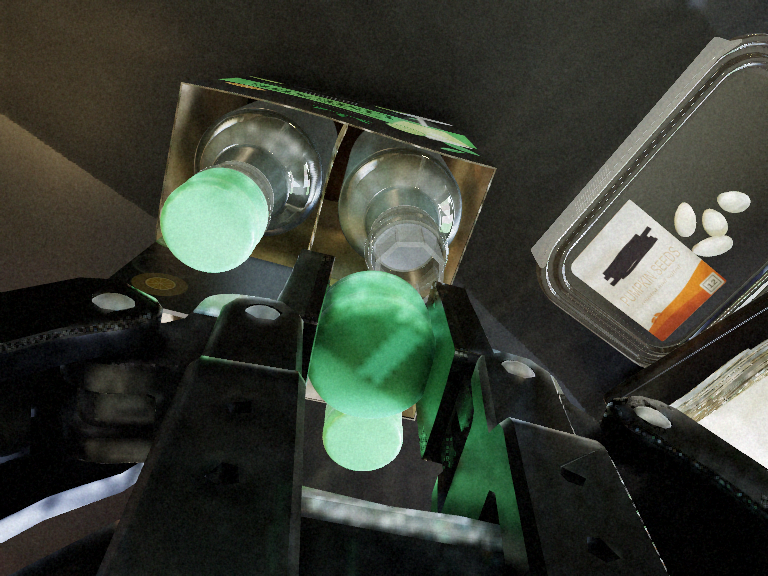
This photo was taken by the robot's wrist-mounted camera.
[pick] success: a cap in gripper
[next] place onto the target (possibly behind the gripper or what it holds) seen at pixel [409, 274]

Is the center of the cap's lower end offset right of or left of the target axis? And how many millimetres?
Left, 10.0 mm
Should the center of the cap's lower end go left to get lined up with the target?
No
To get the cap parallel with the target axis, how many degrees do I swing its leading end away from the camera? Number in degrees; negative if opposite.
-4
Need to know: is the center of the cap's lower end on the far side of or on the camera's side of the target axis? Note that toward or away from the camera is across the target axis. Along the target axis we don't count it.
Camera's side
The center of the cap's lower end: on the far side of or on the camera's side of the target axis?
Camera's side
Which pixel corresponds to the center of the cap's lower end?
[371, 324]
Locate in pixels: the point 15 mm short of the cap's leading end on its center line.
[371, 355]
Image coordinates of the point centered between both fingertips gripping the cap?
[374, 310]
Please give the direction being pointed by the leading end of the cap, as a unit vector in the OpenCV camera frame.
[-0.02, -0.33, 0.94]
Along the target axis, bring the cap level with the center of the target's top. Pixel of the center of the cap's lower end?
[372, 268]
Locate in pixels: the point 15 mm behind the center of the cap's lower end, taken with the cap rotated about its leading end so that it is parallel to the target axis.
[370, 360]
